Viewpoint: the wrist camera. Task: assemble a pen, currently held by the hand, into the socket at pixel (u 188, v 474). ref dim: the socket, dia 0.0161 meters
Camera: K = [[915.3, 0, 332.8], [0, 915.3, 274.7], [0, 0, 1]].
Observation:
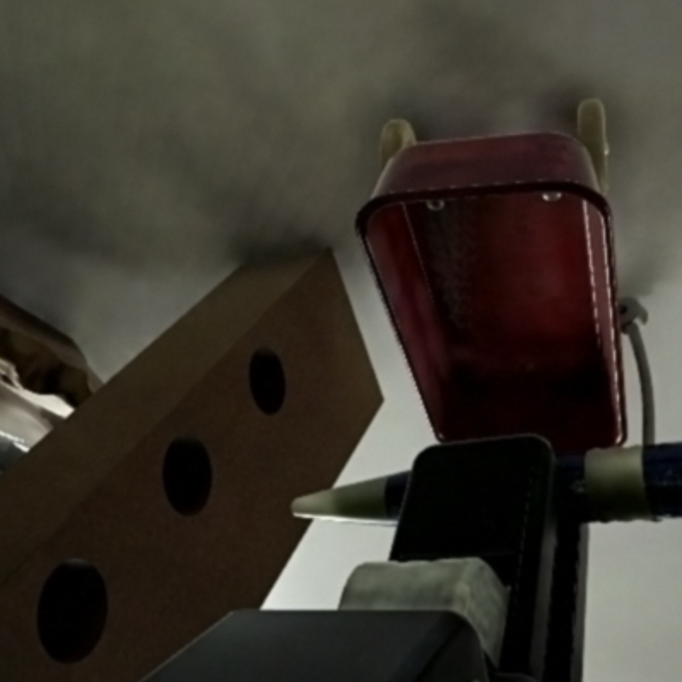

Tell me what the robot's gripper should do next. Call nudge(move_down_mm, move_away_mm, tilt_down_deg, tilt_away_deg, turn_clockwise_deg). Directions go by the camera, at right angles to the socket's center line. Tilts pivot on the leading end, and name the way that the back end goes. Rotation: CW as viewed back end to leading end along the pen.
nudge(-7.4, 11.2, 0, 0, 0)
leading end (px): [294, 507]
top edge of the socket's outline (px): [186, 433]
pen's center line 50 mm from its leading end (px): [586, 486]
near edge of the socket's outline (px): [162, 476]
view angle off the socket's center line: 53 degrees
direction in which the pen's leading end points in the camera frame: [-0.88, 0.17, 0.44]
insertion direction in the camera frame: [-0.88, 0.17, 0.44]
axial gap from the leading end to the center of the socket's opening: 30 mm
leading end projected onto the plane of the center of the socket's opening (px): [153, 517]
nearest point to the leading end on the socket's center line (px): [322, 462]
